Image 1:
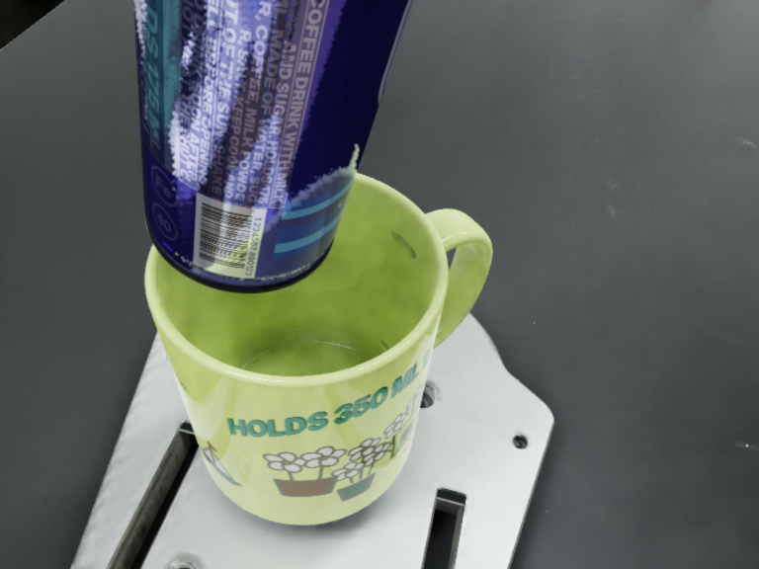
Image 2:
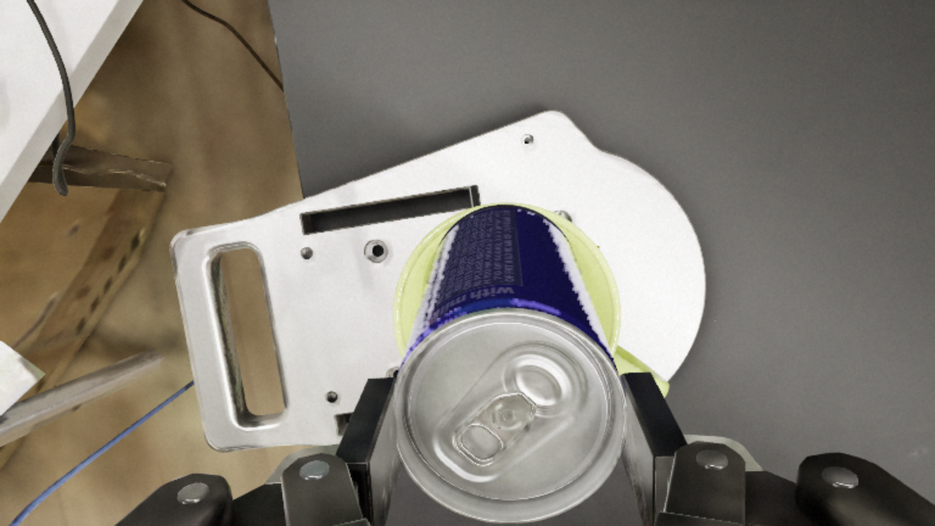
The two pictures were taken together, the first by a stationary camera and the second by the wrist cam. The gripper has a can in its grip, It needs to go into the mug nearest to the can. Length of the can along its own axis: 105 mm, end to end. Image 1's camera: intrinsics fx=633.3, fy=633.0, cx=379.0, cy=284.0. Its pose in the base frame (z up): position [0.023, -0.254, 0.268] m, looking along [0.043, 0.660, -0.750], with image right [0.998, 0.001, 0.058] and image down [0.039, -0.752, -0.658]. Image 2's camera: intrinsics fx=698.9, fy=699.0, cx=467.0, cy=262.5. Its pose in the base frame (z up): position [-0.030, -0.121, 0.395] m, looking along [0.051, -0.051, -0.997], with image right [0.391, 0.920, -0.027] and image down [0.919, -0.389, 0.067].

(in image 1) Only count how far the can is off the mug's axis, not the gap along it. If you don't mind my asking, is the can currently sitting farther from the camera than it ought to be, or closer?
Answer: farther
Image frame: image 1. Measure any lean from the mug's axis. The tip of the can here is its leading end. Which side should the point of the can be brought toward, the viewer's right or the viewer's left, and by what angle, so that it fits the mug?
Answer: The viewer's right, 10°
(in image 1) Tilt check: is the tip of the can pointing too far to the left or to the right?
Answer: left
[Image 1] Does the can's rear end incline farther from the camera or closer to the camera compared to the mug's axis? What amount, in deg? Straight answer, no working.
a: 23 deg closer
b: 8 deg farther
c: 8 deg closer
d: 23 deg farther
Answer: c
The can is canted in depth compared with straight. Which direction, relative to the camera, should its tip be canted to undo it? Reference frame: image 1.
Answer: Toward the camera
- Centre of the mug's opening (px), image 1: [300, 257]
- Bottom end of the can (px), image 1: [243, 216]
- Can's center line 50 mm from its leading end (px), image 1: [264, 70]
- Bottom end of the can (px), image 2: [504, 274]
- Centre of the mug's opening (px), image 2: [506, 317]
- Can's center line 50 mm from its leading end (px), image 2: [505, 327]
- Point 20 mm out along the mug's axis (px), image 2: [508, 325]
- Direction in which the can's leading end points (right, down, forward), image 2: [0.04, -0.29, 0.96]
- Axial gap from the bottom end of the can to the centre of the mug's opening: 10 mm
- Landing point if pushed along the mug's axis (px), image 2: [503, 272]
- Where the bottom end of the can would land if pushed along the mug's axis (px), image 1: [247, 241]
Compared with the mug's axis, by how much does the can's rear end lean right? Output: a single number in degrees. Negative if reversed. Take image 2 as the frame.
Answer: -1
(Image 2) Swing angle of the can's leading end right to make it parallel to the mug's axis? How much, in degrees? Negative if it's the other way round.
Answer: -1
